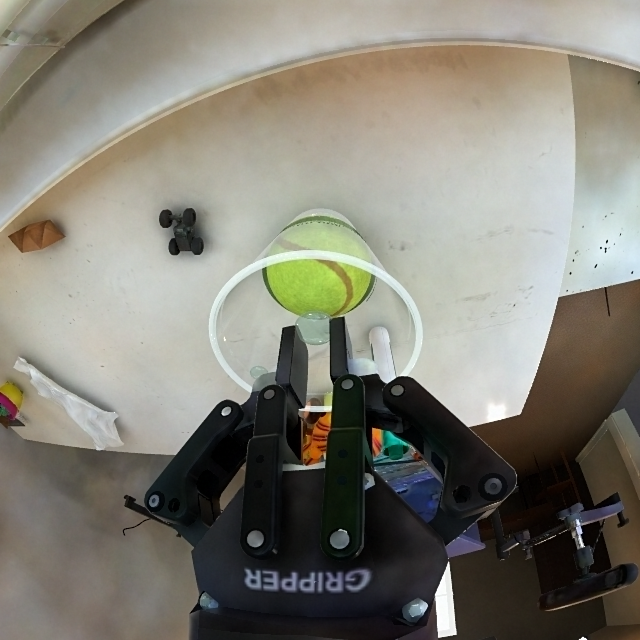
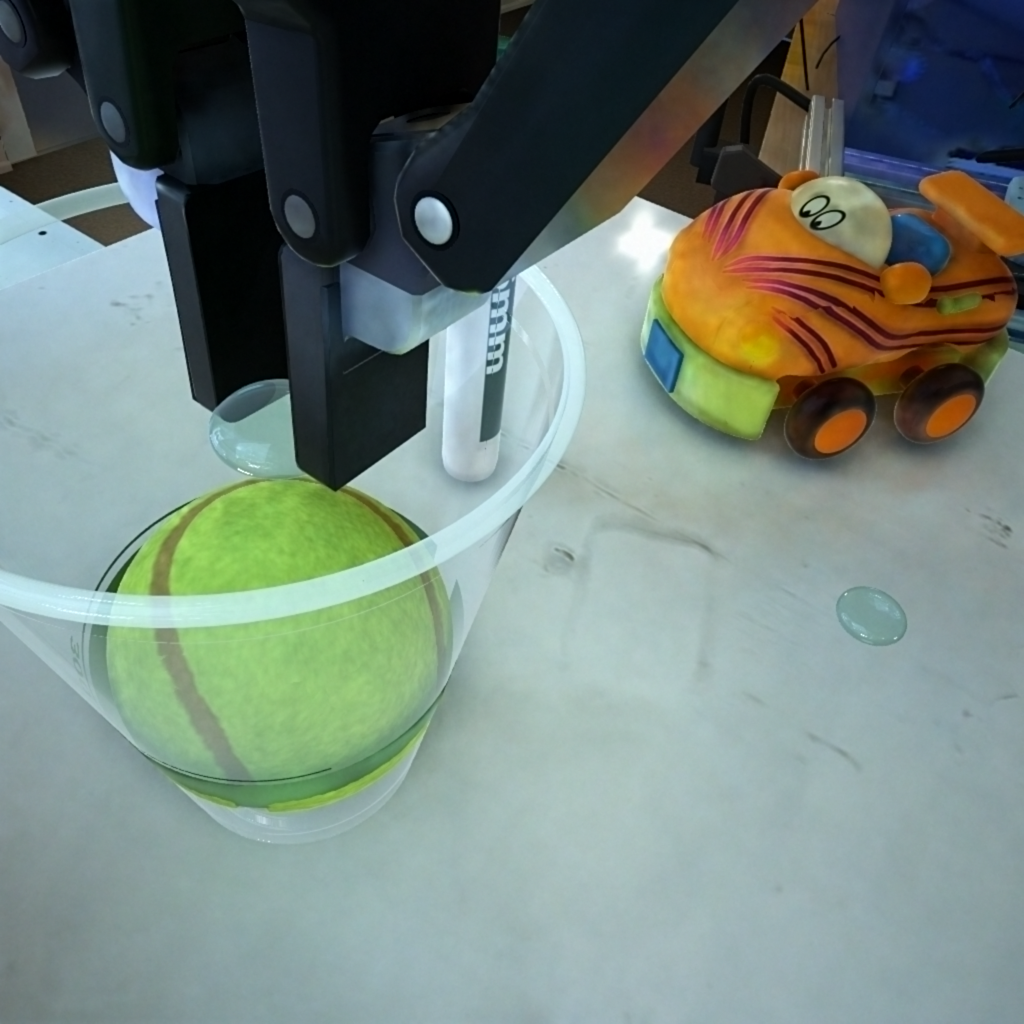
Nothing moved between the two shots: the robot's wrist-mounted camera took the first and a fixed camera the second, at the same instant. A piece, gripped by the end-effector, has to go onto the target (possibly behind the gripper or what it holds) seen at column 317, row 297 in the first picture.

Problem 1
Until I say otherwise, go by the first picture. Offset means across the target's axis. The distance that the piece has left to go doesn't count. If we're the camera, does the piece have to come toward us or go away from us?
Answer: toward us
